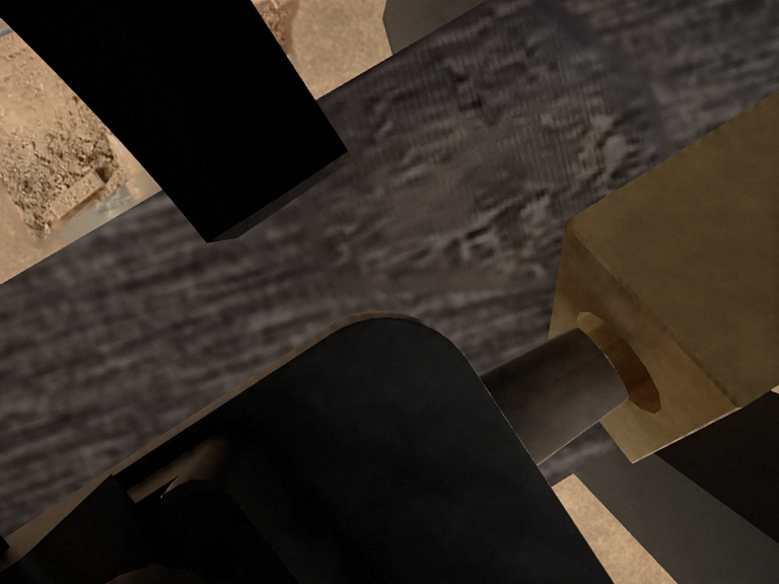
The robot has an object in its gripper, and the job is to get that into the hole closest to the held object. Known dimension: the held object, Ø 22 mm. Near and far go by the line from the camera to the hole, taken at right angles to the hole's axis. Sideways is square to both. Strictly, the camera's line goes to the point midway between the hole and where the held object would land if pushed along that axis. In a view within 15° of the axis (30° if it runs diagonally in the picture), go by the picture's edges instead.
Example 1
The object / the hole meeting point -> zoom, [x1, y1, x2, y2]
[500, 190, 770, 460]
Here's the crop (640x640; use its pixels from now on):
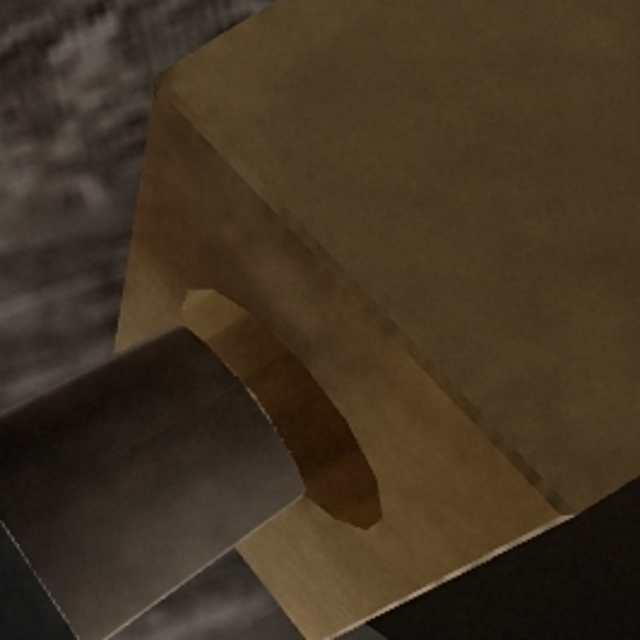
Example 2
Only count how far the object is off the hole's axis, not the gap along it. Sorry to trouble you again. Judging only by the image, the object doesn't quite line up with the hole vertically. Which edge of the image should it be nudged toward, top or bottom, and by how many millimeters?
Bottom, 1.5 mm
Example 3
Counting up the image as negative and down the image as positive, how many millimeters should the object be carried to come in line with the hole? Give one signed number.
+1.5 mm
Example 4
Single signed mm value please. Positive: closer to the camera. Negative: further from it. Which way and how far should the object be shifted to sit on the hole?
-7.5
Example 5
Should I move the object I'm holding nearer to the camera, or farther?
I should move it farther.
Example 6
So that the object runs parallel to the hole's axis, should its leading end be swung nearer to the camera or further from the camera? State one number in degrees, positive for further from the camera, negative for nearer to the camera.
6
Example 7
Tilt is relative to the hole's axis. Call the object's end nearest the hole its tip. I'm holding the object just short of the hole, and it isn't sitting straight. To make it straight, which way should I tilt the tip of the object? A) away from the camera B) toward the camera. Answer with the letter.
A
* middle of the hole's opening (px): (274, 406)
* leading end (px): (256, 396)
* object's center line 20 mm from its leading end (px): (62, 514)
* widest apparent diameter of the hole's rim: 299 px
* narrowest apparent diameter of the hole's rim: 88 px
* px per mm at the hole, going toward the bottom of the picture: 11.3
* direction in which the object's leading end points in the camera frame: [0.83, -0.55, -0.09]
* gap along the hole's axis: 0.31 cm
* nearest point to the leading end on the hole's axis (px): (246, 423)
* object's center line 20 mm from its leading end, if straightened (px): (64, 515)
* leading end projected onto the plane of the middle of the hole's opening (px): (286, 378)
